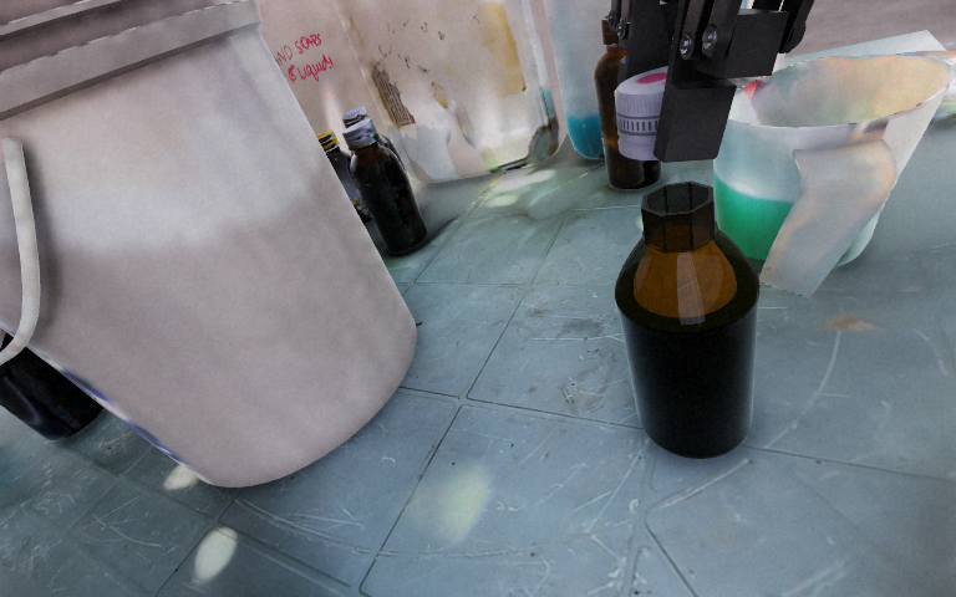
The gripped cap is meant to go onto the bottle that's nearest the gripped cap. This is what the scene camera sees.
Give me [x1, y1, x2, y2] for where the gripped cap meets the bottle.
[550, 60, 790, 300]
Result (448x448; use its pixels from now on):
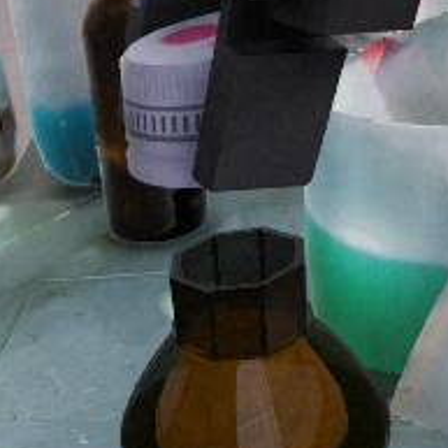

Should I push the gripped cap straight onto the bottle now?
No. Shift the gripped cap 1.5 mm to the right. Then slide it straight on.
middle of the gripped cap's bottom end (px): (219, 151)
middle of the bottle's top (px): (236, 257)
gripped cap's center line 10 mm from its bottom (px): (216, 90)
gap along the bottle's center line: 20.5 mm
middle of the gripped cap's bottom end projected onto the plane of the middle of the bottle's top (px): (227, 260)
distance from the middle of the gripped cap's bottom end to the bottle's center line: 1.7 mm
